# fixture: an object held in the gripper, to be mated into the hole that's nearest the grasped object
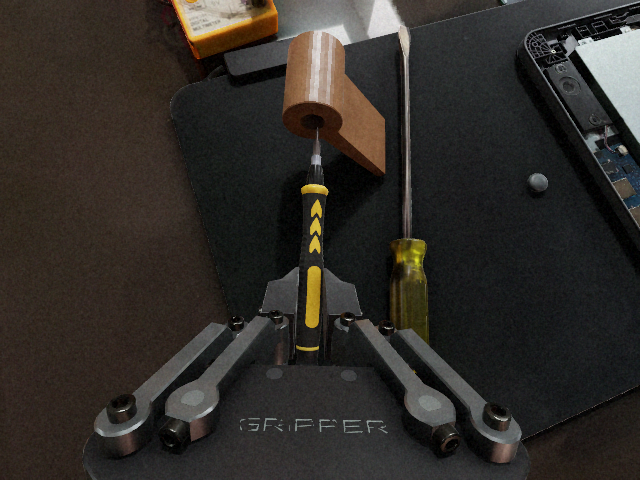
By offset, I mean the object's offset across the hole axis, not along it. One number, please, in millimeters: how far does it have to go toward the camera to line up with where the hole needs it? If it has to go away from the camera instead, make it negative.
+2.5 mm
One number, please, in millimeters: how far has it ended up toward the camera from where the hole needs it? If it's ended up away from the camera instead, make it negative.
-2.5 mm
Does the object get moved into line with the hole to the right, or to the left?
left
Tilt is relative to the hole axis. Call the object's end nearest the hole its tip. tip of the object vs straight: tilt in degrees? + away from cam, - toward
-12°
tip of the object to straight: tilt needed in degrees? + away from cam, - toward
+12°
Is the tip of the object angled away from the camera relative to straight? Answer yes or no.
no
